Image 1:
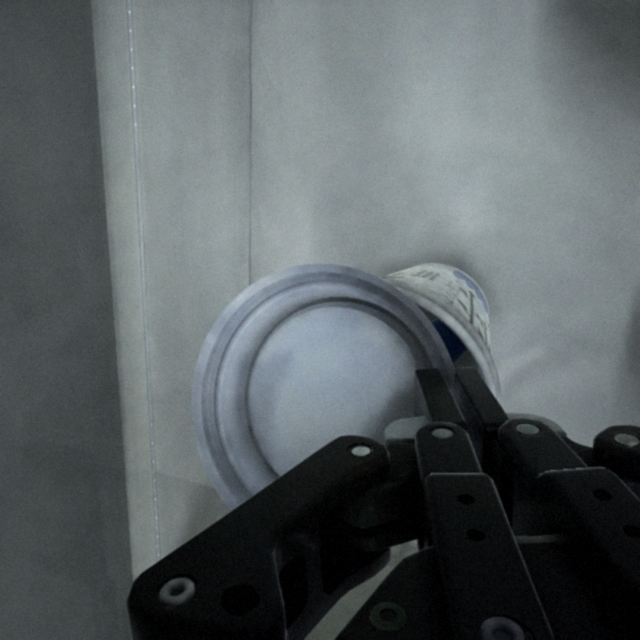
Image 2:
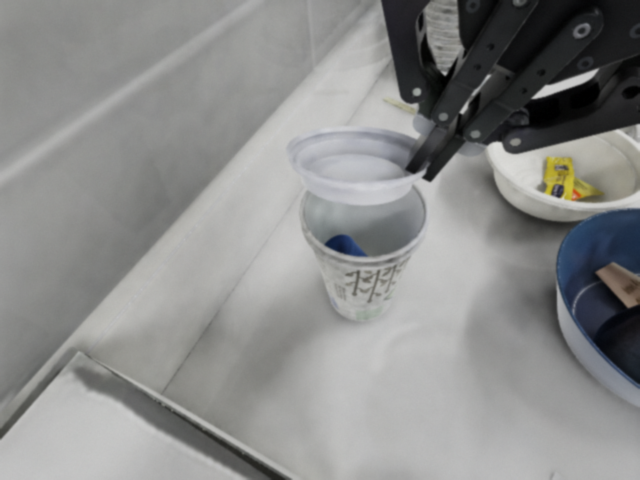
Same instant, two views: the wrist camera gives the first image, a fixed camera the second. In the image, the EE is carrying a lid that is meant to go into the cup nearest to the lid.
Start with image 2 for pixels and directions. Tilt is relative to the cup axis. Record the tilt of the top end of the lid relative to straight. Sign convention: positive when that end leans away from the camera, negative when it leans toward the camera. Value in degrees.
17°

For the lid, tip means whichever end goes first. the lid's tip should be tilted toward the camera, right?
no

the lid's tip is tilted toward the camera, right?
yes

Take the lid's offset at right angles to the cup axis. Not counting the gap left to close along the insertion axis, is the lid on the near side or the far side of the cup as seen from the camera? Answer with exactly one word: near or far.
far

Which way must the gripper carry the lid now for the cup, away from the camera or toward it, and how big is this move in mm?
Toward the camera, 8 mm.

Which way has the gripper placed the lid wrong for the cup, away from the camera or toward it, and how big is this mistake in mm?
Away from the camera, 8 mm.

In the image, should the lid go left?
No

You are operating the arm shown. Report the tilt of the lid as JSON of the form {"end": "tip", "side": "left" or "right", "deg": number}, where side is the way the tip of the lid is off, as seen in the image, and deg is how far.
{"end": "tip", "side": "left", "deg": 3}

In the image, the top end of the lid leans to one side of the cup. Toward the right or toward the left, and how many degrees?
Toward the right, 3°

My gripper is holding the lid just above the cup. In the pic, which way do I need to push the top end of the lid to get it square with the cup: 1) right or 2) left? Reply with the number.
2
